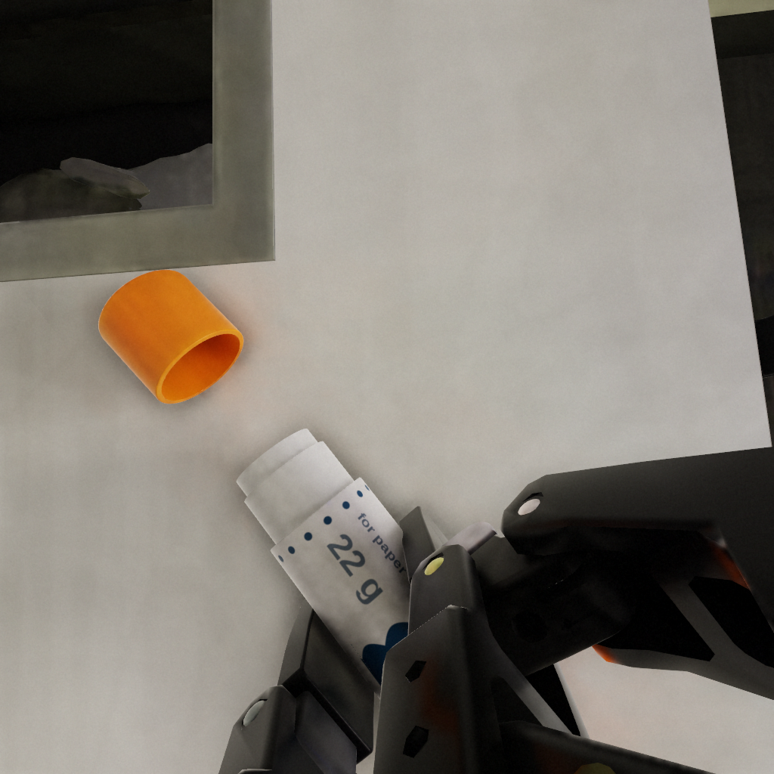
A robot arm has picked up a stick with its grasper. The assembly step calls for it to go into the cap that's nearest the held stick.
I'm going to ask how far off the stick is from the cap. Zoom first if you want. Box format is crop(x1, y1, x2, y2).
crop(0, 250, 450, 700)
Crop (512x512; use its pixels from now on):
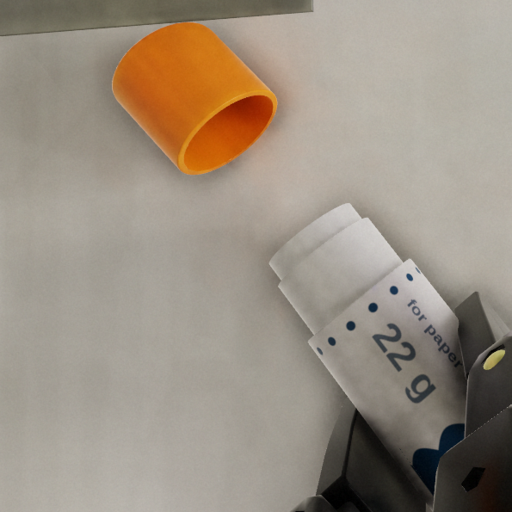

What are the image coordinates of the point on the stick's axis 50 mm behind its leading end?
(455, 423)

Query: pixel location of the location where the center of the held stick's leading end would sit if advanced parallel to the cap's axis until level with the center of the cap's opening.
(218, 134)

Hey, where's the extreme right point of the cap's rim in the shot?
(271, 100)

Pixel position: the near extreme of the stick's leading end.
(304, 228)

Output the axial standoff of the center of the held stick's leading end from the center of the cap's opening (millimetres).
32 mm

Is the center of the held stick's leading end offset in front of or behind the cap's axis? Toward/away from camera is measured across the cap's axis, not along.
in front

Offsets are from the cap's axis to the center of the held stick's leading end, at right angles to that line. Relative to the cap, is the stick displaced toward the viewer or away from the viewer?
Toward the viewer

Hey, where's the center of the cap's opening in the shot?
(230, 133)

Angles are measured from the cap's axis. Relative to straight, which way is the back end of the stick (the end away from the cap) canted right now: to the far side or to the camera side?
Far side

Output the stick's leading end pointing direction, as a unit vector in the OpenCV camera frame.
[-0.63, -0.77, 0.13]

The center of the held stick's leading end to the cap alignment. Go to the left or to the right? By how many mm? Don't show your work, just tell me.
right, 2 mm

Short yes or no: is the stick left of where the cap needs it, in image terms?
Yes

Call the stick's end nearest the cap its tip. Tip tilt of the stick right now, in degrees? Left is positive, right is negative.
-6°

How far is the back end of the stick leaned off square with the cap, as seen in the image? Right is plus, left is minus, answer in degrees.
-6°

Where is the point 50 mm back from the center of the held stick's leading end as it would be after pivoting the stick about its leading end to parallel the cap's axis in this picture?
(473, 407)
